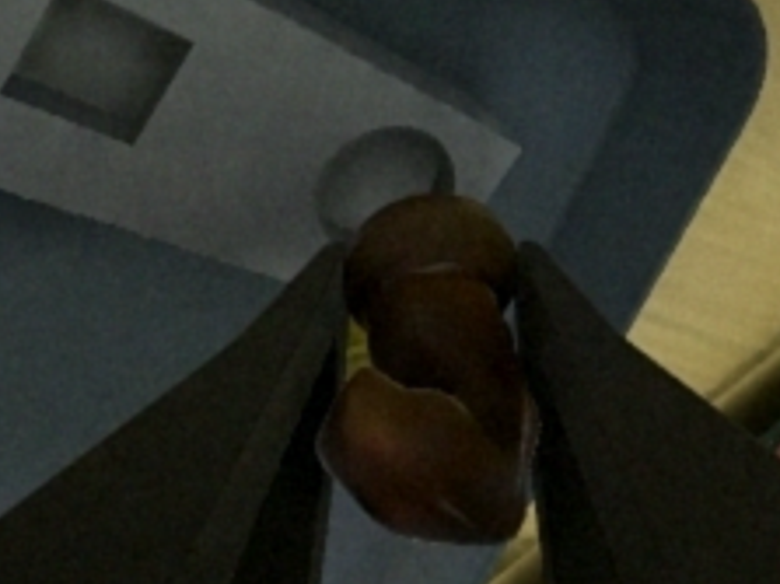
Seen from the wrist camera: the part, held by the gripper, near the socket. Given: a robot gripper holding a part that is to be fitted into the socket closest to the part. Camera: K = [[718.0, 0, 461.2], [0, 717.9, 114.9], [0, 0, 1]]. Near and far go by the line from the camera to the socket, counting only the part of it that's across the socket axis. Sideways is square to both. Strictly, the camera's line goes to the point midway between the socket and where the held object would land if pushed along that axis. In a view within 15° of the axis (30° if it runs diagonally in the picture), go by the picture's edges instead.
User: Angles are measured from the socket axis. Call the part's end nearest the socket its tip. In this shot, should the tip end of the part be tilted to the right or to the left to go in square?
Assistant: It should be tilted to the left.

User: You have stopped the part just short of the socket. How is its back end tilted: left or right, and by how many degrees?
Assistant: Left, 13.2°

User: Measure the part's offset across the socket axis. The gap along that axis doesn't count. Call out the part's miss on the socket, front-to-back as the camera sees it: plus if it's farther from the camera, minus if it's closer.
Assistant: -8.1 mm

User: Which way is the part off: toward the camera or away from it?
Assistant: Toward the camera, 8.1 mm.
